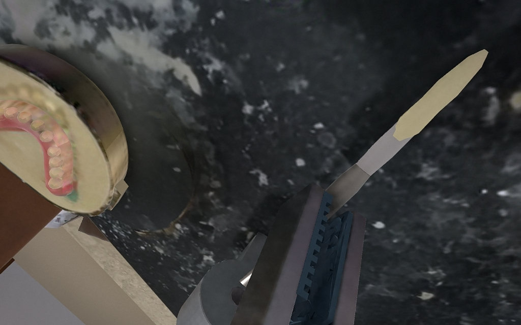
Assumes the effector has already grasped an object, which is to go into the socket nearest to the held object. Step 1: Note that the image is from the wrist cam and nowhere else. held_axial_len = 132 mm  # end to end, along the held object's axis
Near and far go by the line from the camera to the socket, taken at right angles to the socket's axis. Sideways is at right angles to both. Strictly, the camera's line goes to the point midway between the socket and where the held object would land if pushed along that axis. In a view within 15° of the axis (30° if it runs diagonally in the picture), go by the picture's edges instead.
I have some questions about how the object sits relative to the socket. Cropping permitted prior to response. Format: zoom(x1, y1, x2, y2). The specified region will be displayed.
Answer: zoom(160, 225, 260, 325)
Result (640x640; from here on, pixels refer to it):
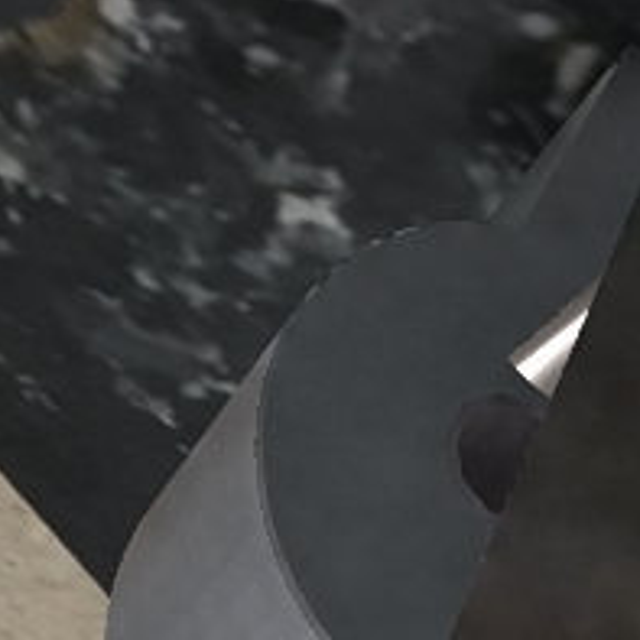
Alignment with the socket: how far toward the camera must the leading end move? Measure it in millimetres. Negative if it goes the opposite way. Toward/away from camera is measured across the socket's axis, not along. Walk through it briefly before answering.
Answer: Leading end at [538, 381], socket at [513, 463]
Gap along the axis ≈ 22.5 mm
Pushed straight in, it lands at [425, 502]
Its miss has a component of 92.3 px toward the camera
Scale that way ≈ 10.9 px/mm
Offset = 92.3 / 10.9 = 8.5 mm
=> -8.5
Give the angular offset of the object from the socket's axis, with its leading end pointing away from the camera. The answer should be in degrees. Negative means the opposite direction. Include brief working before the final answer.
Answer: If it were straight, the object would be seen about 35° from end-on
It's seen about 47° from end-on
Its rear end leans 47 - 35 = 12° away from the camera, so its leading end points toward the camera
=> -12
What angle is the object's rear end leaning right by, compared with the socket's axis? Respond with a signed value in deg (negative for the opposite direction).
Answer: 2
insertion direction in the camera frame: [-0.44, 0.67, 0.60]
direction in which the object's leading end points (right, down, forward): [-0.57, 0.70, 0.43]
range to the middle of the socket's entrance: 19.0 cm
